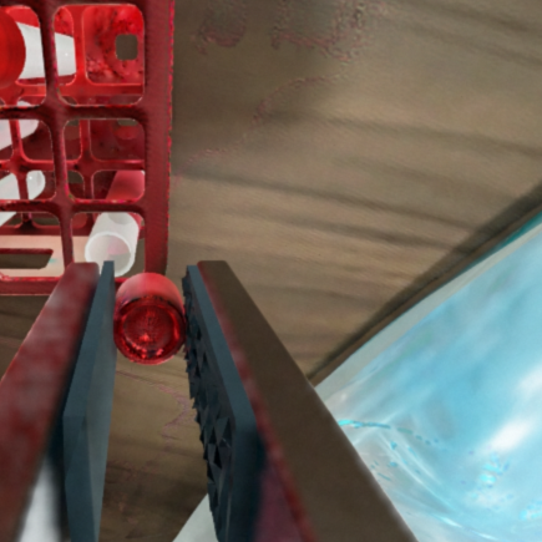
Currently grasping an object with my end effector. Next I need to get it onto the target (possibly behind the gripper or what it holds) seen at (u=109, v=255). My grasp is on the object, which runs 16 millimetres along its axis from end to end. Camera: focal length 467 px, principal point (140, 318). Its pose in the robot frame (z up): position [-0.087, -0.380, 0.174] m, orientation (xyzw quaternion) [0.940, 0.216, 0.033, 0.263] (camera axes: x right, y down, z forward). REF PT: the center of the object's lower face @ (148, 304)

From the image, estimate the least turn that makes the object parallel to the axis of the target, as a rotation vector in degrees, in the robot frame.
[11, 2, 0]
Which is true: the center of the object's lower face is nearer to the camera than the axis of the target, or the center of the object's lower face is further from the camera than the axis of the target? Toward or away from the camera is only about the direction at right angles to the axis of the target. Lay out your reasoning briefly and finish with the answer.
Leading end at (148, 304), target at (109, 255)
Gap along the axis ≈ 8.0 mm
Pushed straight on, it lands at (149, 288)
Its miss has a component of 25.6 px further from the camera
Scale that way ≈ 4.01 px/mm
Offset = 25.6 / 4.01 = 6.4 mm
Answer: Further
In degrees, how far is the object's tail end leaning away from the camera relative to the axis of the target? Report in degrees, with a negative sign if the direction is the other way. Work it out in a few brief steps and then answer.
If it were straight, the object would be seen about 29° from end-on
It's seen about 18° from end-on
Its tail end leans 29 - 18 = 11° nearer to the camera, so its leading end points further from the camera
Answer: -11
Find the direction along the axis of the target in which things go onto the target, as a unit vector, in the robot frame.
[0.00, 0.00, -1.00]
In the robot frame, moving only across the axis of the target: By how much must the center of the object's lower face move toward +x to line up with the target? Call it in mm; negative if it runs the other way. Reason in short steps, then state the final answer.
Move to the right ≈ -10.2 mm, along [0.96, 0.27, 0.00]
Move further from the camera ≈ -6.4 mm, along [0.27, -0.96, 0.00]
x: -10.2 × 0.96 + -6.4 × 0.27 = -11.5 mm
Answer: -11.5
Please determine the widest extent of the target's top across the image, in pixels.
51
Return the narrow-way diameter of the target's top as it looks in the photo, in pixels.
46
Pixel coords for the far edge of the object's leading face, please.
(142, 335)
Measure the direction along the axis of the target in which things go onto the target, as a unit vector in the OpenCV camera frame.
[0.05, -0.51, 0.86]
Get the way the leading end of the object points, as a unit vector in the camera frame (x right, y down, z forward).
[0.00, -0.34, 0.94]
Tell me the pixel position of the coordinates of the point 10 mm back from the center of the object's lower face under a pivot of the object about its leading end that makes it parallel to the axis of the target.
(146, 329)
